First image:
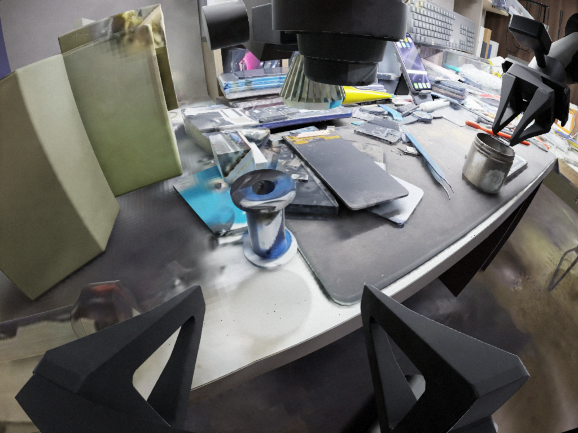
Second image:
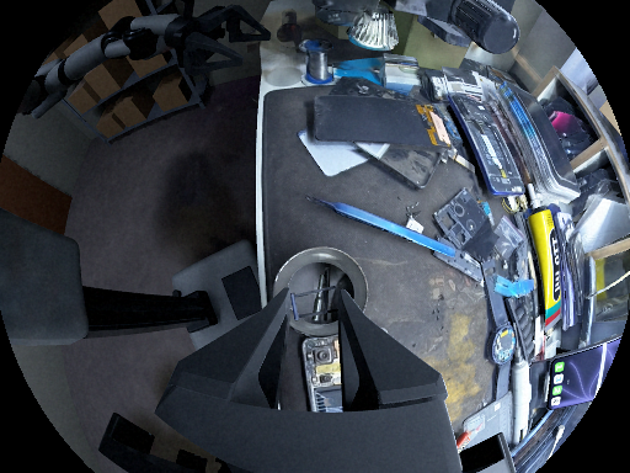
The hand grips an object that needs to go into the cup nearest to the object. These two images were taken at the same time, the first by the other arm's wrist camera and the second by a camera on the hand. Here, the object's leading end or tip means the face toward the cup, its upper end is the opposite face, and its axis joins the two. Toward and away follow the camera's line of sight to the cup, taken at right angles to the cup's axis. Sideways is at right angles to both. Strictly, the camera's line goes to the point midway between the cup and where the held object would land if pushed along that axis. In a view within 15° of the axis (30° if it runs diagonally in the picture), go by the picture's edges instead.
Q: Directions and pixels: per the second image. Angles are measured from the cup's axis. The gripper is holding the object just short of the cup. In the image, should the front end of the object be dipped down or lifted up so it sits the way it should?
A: up
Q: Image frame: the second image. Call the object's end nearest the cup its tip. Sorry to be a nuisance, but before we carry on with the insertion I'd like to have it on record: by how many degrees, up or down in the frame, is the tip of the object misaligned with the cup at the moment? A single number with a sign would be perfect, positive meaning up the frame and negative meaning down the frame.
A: -13°
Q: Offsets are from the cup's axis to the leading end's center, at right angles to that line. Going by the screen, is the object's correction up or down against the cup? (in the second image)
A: The correction is up on the screen.
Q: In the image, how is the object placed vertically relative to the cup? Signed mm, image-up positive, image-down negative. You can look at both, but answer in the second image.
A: -6.3 mm
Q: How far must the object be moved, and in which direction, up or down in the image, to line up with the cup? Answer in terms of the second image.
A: 6.3 mm up
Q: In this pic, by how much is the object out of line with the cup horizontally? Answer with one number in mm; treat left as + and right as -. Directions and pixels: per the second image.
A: +2.9 mm
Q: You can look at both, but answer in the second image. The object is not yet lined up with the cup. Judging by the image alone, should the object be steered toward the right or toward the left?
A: Toward the right
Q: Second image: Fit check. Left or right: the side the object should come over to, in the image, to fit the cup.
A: Right
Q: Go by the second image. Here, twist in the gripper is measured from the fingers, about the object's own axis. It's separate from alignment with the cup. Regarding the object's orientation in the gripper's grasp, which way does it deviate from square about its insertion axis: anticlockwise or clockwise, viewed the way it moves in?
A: Anticlockwise
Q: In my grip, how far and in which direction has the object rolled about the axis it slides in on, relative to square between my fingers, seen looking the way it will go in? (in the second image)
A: 13° counterclockwise
